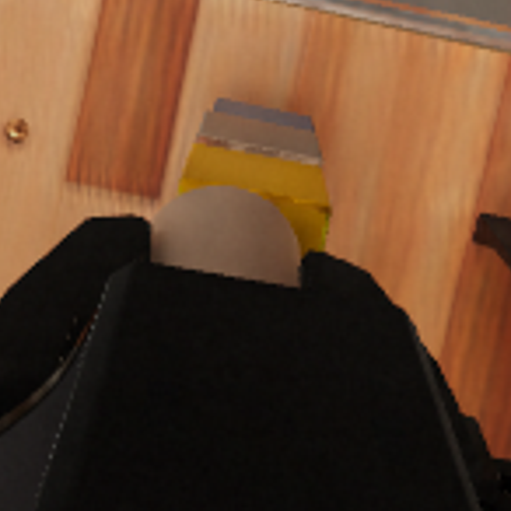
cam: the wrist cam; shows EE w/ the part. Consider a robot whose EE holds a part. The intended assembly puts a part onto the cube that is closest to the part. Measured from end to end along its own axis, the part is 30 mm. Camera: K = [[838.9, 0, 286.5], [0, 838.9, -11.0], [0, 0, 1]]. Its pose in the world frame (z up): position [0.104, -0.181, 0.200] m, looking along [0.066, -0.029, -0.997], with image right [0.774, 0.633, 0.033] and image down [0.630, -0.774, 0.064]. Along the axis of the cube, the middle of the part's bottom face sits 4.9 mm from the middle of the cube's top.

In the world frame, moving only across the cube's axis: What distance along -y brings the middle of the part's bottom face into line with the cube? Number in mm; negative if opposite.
0
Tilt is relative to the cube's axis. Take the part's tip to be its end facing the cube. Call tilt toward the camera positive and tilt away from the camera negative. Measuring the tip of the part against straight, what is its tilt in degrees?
+9°
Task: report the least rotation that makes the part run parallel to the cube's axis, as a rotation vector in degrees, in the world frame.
[-7, -6, 0]
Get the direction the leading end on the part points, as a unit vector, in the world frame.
[-0.10, 0.12, -0.99]
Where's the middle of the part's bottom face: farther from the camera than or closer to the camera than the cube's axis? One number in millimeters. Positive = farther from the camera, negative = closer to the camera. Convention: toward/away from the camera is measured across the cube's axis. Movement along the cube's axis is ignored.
-3
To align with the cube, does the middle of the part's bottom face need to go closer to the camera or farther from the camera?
Farther
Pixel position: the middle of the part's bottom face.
(219, 257)
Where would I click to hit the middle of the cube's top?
(243, 265)
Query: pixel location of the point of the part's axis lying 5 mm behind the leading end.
(218, 272)
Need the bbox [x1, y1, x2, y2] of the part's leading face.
[139, 183, 299, 328]
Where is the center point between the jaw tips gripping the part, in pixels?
(215, 293)
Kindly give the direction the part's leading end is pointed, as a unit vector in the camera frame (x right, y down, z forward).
[-0.03, -0.22, 0.97]
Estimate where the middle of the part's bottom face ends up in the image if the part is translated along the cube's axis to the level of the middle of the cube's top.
(221, 247)
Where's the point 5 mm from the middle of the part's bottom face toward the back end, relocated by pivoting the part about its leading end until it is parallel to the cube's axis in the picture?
(218, 268)
